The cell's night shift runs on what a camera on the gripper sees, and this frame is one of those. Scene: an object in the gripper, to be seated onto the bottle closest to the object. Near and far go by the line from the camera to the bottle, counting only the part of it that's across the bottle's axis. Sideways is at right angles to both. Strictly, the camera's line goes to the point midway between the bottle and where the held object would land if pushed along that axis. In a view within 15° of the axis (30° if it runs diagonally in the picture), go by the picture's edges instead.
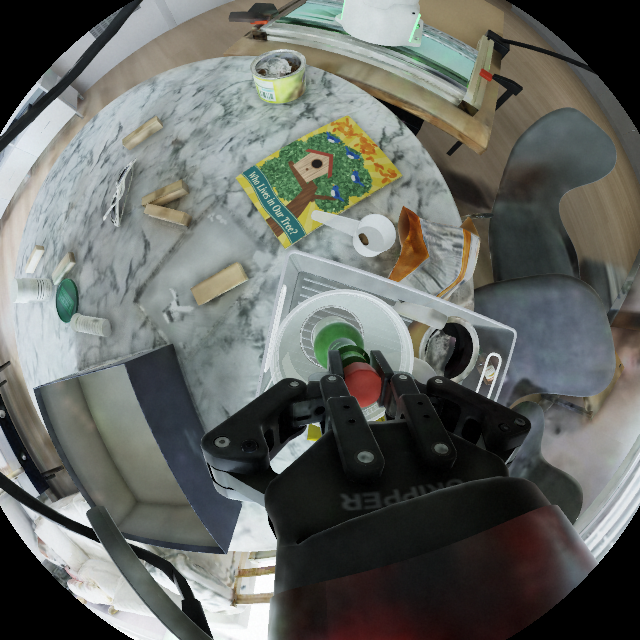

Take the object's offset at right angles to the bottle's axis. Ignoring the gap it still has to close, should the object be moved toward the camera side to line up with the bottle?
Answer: Yes

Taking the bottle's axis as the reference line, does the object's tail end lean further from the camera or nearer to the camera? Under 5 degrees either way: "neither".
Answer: neither

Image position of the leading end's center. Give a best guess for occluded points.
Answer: [357, 380]

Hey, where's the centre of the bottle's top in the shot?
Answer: [353, 372]

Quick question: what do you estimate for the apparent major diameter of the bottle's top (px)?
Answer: 34 px

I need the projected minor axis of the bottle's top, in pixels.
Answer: 31 px

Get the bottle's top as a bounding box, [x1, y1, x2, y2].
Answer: [336, 356, 369, 388]

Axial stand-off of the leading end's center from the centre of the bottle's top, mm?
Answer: 2.0 mm

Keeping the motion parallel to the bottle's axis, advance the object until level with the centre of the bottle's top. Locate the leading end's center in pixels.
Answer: [357, 379]
